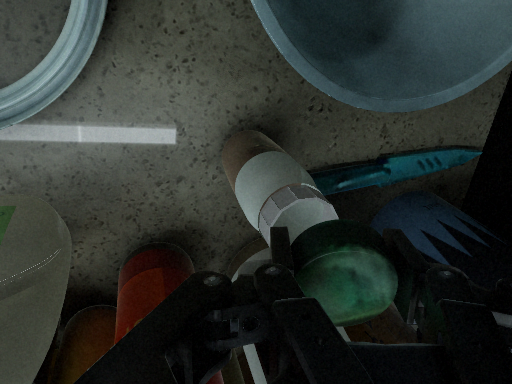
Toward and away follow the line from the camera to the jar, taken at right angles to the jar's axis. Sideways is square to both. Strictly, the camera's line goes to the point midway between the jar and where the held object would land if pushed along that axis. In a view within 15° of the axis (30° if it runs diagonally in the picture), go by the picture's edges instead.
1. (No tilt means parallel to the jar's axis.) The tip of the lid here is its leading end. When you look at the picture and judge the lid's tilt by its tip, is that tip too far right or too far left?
The tip is too far right.

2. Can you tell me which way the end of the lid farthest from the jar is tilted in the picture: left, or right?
Left

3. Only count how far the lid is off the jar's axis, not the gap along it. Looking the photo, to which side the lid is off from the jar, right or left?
Right

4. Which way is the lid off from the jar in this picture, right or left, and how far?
Right, 3.8 mm

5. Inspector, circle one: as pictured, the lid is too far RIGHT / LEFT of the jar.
Right
